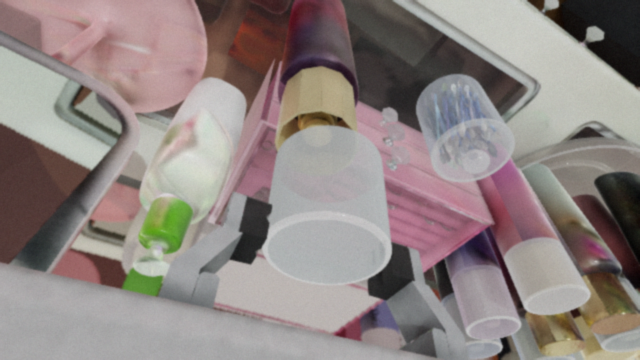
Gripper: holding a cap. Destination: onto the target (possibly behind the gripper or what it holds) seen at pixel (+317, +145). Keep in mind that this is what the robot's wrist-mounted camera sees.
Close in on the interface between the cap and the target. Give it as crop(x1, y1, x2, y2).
crop(220, 50, 450, 280)
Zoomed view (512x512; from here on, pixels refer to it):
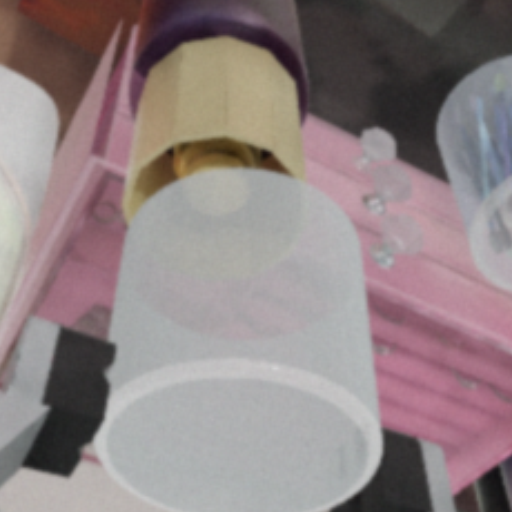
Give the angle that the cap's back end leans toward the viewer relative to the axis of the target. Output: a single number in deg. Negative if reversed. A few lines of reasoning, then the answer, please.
Leading end at [241, 262]
30 mm back along its center line: [236, 379]
If it were straight, that would be at [242, 374]
The difference has a component of 5.1 px away from the viewer
At about 3.6 px/mm, that's 5.1 / 3.6 = 1.4 mm
Its back end leans asin(1.4 / 30) = 3° that way, so its leading end points toward the viewer
=> -3
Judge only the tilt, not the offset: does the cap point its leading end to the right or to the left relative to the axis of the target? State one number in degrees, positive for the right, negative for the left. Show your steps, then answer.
Leading end at [241, 262]
30 mm back along its center line: [236, 379]
If it were straight, that would be at [242, 374]
The difference has a component of 5.6 px to the left
At about 5.58 px/mm, that's 5.6 / 5.58 = 1.0 mm
Its back end leans asin(1.0 / 30) = 2° that way, so its leading end points to the right
=> 2
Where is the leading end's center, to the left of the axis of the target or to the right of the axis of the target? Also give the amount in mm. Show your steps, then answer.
Leading end at [241, 262], target at [216, 212]
Gap along the axis ≈ 20.3 mm
Pushed straight on, it lands at [241, 202]
Its miss has a component of 24.3 px to the right
Scale that way ≈ 4.42 px/mm
Offset = 24.3 / 4.42 = 5.5 mm
=> right, 5.5 mm
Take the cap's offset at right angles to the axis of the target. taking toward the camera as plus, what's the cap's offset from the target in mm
+3.0 mm
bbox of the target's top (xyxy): [122, 130, 309, 281]
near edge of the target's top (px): [216, 130]
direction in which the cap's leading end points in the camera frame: [0.05, -0.72, 0.69]
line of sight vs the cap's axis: 44°
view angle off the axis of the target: 38°
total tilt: 3°
